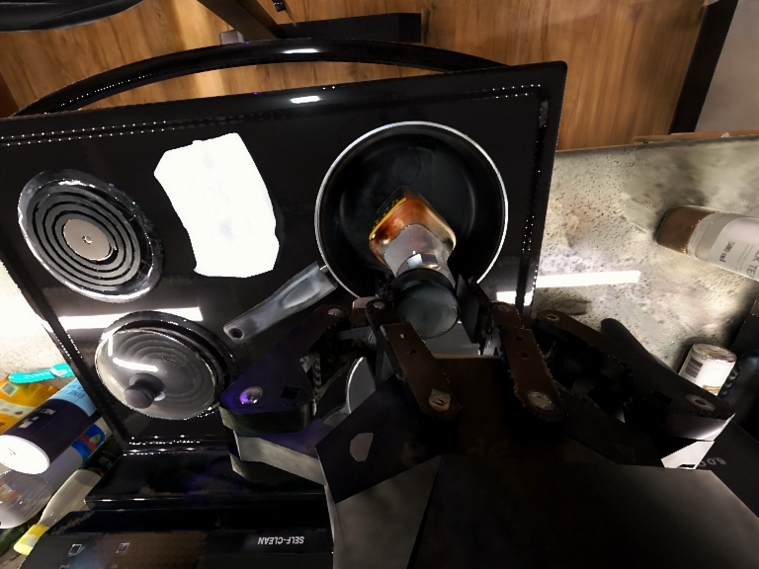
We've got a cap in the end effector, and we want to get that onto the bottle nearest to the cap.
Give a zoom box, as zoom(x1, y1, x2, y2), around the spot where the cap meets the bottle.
zoom(350, 240, 470, 360)
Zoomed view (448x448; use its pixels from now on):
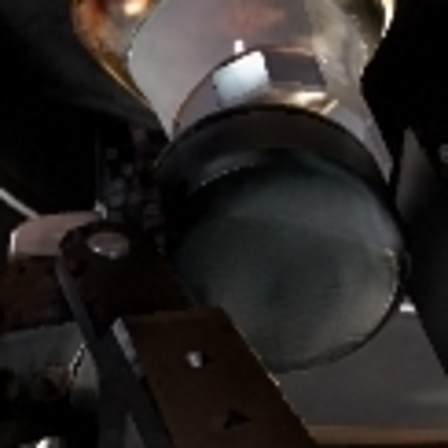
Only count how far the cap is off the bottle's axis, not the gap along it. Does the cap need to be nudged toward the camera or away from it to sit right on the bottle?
Toward it
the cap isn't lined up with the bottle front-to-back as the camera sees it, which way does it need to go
forward, toward the camera
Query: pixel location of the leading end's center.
[265, 211]
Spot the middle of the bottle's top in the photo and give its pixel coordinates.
[284, 180]
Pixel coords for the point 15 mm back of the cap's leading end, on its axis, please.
[277, 258]
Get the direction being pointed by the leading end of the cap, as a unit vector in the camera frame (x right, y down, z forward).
[0.01, -0.43, 0.90]
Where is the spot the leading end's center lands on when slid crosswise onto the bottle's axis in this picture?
[289, 196]
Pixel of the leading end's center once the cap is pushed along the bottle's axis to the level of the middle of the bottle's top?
[262, 194]
